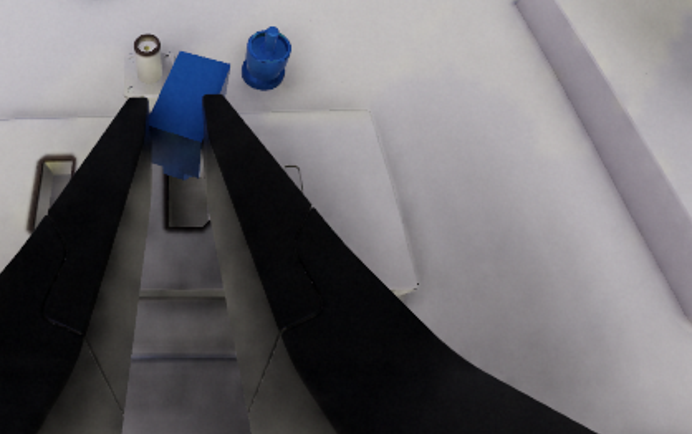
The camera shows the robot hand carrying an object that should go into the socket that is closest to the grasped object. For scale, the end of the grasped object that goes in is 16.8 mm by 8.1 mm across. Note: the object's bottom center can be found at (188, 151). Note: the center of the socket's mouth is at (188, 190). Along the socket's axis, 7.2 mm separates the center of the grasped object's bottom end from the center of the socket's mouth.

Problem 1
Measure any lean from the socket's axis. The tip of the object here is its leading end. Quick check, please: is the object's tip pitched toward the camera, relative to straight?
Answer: Yes

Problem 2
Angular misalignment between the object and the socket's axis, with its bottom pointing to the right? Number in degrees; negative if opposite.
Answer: 0

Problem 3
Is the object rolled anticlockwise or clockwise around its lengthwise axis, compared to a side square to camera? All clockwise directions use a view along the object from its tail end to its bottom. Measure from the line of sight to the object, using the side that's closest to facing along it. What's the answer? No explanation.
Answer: Clockwise

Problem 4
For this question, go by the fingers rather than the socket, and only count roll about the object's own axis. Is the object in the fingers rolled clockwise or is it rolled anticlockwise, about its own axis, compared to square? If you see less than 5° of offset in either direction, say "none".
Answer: Clockwise

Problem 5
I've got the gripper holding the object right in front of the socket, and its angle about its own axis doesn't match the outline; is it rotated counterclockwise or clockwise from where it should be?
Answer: It's rotated 21° clockwise from where it should be.

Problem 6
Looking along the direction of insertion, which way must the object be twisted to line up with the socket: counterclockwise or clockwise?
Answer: counterclockwise

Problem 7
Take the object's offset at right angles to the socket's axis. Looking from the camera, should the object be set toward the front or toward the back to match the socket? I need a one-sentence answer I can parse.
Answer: It should be set toward the front.

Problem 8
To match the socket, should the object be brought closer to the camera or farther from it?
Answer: Closer
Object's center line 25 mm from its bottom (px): (189, 96)
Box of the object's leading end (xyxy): [164, 121, 208, 179]
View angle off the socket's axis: 21°
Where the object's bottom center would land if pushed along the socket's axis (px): (188, 162)
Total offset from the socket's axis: 8 mm
